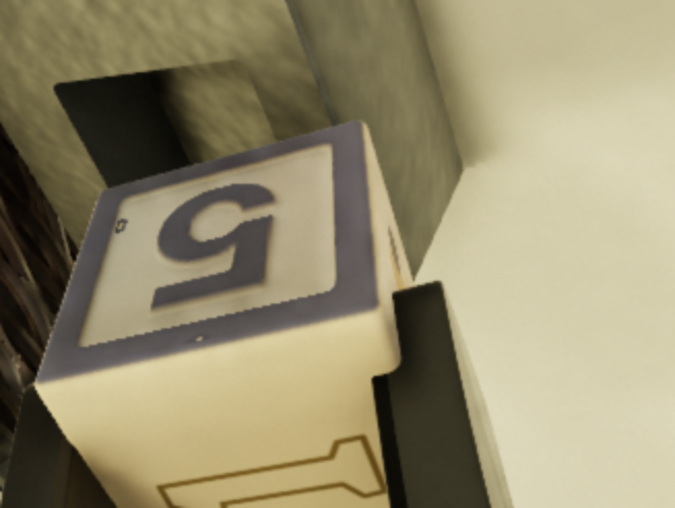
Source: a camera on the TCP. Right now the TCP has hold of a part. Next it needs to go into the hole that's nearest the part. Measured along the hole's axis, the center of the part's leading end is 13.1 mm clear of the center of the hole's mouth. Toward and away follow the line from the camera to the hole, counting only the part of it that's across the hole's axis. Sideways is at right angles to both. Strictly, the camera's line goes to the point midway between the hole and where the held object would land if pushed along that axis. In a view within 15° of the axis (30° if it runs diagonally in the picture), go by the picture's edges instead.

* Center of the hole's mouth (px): [188, 173]
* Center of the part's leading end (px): [269, 262]
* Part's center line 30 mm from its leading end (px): [259, 468]
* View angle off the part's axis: 37°
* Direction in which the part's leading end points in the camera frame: [0.07, -0.58, 0.81]
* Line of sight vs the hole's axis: 50°
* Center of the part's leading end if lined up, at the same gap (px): [139, 237]
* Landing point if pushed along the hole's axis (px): [312, 191]

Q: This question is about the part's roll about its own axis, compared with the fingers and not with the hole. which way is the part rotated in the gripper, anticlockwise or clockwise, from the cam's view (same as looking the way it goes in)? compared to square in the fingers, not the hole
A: clockwise

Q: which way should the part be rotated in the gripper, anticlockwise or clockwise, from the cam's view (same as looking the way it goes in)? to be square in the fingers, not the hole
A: anticlockwise

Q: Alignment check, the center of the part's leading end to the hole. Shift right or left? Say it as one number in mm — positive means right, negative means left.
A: -14.6

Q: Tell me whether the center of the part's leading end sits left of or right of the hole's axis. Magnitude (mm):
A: Right, 14.6 mm

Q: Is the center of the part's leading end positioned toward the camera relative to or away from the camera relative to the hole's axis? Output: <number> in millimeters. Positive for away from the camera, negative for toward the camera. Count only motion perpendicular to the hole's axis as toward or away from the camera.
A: -10.7

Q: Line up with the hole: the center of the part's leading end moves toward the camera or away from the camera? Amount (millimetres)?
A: Away, 10.7 mm

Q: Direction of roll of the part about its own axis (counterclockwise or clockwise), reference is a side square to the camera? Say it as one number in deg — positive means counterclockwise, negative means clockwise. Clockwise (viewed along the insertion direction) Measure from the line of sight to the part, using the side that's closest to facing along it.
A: 20

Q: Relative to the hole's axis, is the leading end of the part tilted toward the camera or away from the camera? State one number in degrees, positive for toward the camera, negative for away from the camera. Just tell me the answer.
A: -19

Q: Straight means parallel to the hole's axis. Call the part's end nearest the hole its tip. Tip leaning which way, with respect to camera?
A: Away from the camera.
